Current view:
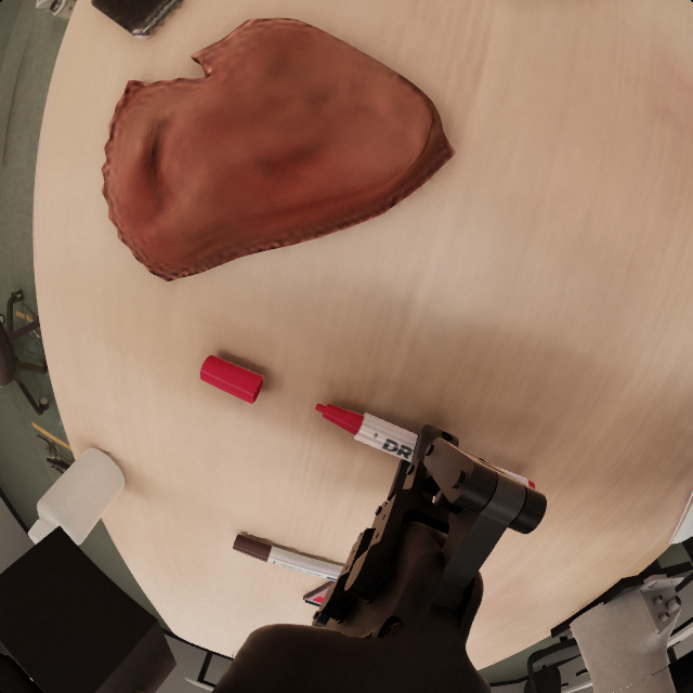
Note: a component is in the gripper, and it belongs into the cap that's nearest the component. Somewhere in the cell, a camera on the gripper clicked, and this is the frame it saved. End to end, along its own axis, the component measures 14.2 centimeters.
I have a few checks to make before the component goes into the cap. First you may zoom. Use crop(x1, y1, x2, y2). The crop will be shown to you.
crop(230, 290, 390, 450)
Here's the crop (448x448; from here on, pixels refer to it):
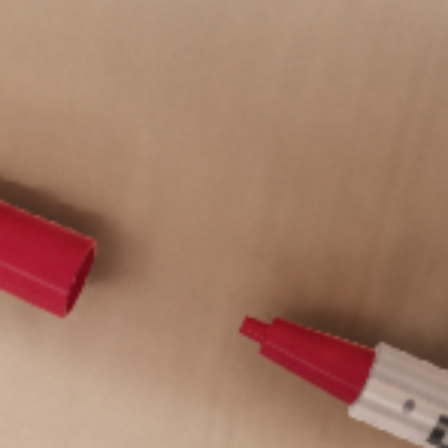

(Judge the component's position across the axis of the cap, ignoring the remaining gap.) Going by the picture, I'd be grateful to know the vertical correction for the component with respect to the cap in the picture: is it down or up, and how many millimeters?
Down, 4 mm

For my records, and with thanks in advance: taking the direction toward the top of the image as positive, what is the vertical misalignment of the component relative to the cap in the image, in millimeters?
+4 mm
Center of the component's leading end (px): [242, 323]
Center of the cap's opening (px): [80, 279]
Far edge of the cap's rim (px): [85, 281]
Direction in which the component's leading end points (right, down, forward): [-0.91, -0.41, 0.02]
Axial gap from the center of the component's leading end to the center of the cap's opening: 32 mm
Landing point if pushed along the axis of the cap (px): [88, 259]
